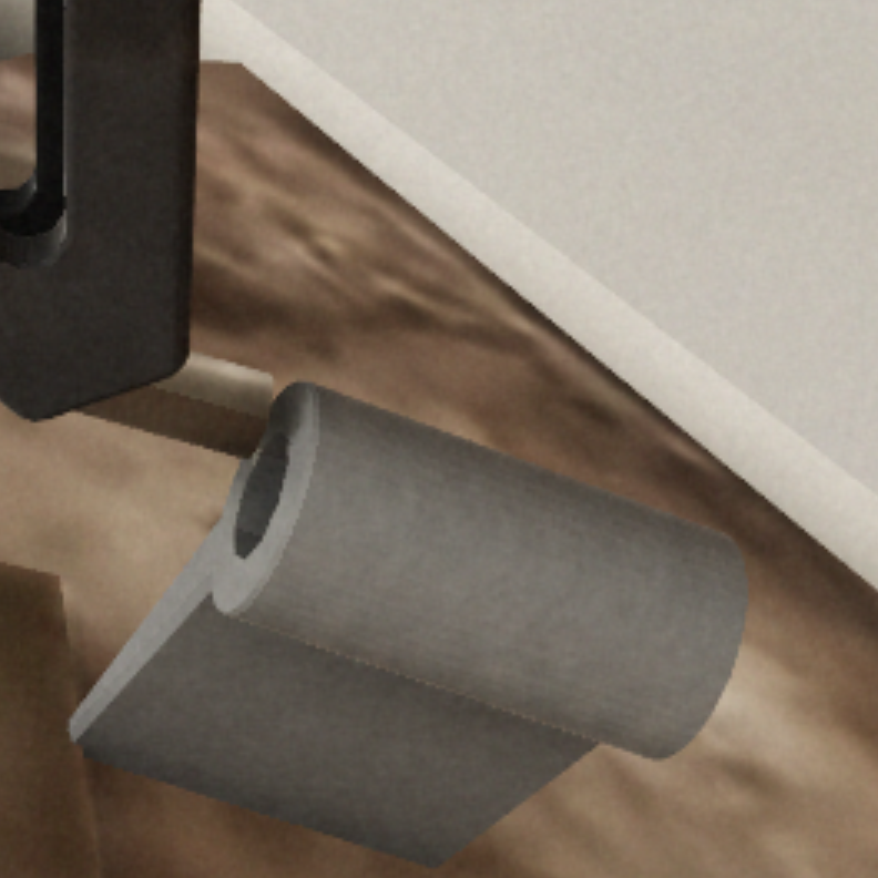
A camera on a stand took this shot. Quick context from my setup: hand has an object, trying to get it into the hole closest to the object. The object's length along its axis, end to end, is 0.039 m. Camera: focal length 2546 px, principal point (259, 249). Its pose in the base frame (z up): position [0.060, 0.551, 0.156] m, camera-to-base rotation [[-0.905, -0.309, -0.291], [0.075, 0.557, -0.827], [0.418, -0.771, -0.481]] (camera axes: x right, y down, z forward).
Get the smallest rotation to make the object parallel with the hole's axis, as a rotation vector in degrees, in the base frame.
[0, -4, -1]
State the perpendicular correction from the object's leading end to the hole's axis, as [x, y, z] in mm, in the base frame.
[0.2, 2.7, -5.6]
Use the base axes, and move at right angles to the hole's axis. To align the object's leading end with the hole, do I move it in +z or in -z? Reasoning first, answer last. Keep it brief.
Move down in the image ≈ 6.2 mm, along [0.04, 0.56, -0.83]
Move away from the camera ≈ 0.9 mm, along [-0.05, -0.83, -0.56]
z: 6.2 × -0.83 + 0.9 × -0.56 = -5.6 mm
So: -z
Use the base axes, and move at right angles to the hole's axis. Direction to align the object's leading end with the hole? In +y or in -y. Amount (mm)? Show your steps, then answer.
Move down in the image ≈ 6.2 mm, along [0.04, 0.56, -0.83]
Move away from the camera ≈ 0.9 mm, along [-0.05, -0.83, -0.56]
y: 6.2 × 0.56 + 0.9 × -0.83 = 2.7 mm
So: +y, 2.7 mm
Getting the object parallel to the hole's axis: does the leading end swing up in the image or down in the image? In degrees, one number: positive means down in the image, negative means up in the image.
4
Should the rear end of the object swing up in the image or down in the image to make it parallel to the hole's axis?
up
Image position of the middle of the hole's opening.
(260, 495)
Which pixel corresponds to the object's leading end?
(257, 416)
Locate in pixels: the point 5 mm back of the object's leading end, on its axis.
(202, 400)
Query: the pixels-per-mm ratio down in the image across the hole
11.9
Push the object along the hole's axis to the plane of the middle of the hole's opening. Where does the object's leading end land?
(287, 427)
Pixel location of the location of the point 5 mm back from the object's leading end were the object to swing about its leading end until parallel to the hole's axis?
(203, 397)
